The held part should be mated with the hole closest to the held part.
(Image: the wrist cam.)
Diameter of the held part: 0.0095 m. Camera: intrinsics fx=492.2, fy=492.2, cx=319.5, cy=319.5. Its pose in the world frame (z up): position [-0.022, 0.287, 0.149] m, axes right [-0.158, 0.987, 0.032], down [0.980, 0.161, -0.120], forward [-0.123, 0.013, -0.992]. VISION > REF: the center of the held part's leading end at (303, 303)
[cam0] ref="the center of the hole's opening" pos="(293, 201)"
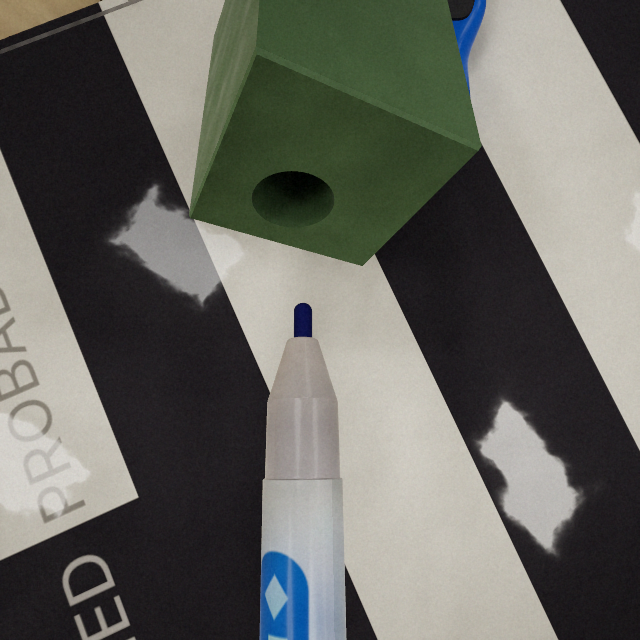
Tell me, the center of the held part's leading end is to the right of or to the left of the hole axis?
Right
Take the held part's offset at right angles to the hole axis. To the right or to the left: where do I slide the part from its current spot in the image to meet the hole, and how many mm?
To the left, 1.4 mm
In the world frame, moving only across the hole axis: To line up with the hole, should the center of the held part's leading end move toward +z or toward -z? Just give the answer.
+z
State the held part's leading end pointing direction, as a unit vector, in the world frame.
[-0.97, -0.16, -0.17]
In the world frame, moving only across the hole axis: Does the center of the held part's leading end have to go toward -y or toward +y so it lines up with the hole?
-y
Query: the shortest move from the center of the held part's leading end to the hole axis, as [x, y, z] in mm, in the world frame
[-2.0, -1.6, 5.9]
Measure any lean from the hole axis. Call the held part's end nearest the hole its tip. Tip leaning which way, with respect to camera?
Toward the camera.
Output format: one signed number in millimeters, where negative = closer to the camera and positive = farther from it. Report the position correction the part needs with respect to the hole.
-6.3
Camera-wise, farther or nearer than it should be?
Farther
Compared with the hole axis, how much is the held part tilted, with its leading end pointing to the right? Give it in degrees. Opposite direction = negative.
0
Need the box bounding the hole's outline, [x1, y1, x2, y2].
[251, 171, 334, 227]
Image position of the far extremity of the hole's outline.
(293, 227)
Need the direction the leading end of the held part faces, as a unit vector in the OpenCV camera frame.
[-0.01, -0.96, 0.28]
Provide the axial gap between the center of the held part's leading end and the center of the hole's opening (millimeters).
12.0
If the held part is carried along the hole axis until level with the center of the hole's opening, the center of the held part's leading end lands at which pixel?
(303, 231)
